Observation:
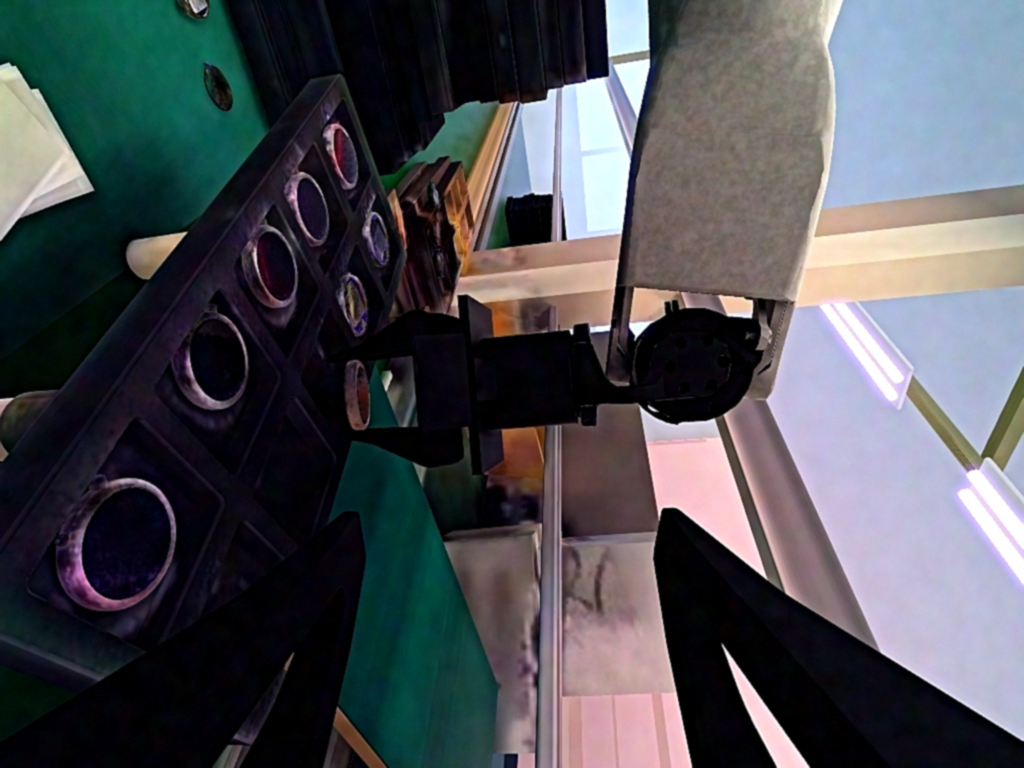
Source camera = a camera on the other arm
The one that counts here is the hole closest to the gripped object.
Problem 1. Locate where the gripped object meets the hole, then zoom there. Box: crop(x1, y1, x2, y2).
crop(170, 220, 490, 540)
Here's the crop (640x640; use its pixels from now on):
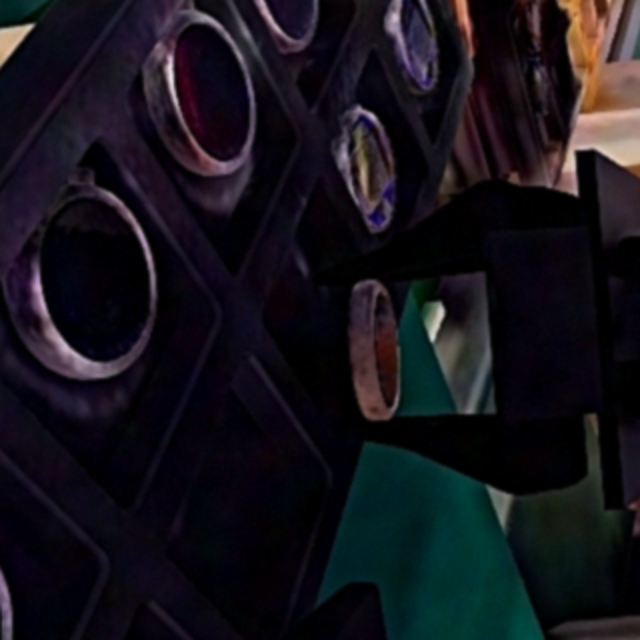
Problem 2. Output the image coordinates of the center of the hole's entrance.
(331, 309)
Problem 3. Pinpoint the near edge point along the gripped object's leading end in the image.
(345, 354)
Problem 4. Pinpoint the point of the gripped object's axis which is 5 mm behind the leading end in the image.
(377, 350)
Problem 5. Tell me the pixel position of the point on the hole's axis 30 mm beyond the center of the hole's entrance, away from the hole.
(419, 301)
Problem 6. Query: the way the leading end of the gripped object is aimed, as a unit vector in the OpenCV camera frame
[-0.99, 0.08, -0.07]
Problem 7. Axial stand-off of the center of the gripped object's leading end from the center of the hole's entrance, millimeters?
9.6 mm
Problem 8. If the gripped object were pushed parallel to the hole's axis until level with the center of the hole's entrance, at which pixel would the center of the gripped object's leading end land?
(333, 353)
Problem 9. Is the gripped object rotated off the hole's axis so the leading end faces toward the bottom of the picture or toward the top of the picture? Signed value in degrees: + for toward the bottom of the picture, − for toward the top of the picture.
-1
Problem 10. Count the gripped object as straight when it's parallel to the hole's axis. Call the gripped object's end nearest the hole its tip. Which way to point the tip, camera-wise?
Away from the camera.
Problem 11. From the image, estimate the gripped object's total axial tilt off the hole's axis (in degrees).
13
